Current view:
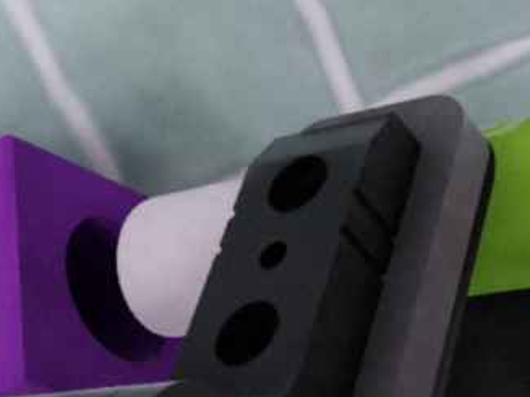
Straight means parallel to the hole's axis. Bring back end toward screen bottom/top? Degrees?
Toward screen top, 12°

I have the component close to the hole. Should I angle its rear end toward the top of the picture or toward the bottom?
Top

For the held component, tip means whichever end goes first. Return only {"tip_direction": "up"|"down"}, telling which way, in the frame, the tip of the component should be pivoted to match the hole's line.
{"tip_direction": "down"}

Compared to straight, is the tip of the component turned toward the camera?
No
